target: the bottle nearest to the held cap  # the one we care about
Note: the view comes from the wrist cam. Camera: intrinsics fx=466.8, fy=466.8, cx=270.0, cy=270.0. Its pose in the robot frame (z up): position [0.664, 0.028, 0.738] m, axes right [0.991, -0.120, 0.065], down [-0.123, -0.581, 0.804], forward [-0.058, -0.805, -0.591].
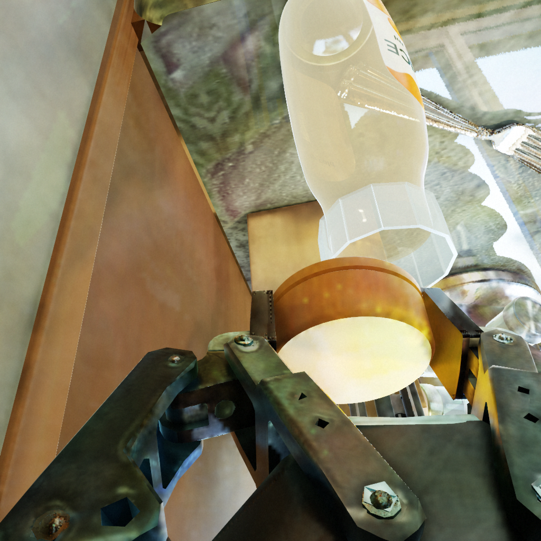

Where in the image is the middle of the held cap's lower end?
[343, 309]
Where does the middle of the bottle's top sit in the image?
[389, 269]
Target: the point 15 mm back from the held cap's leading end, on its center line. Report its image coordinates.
[349, 343]
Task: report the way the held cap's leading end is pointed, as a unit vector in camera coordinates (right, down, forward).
[-0.02, -0.70, 0.72]
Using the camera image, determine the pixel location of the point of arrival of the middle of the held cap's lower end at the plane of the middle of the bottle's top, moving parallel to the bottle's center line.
[338, 280]
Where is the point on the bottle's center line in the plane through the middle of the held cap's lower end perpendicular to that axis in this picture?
[396, 297]
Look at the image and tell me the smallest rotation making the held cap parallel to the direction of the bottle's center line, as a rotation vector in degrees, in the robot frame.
[10, 2, 0]
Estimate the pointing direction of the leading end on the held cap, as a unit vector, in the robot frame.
[0.03, -0.17, -0.98]
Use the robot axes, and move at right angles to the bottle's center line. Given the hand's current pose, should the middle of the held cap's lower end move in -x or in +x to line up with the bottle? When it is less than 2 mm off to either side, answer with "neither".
+x
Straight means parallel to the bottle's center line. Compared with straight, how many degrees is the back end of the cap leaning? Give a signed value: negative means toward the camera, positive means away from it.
-10°
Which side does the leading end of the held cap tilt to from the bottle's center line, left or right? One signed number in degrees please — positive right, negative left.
0
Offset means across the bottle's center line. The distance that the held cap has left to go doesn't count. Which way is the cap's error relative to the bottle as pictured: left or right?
Left
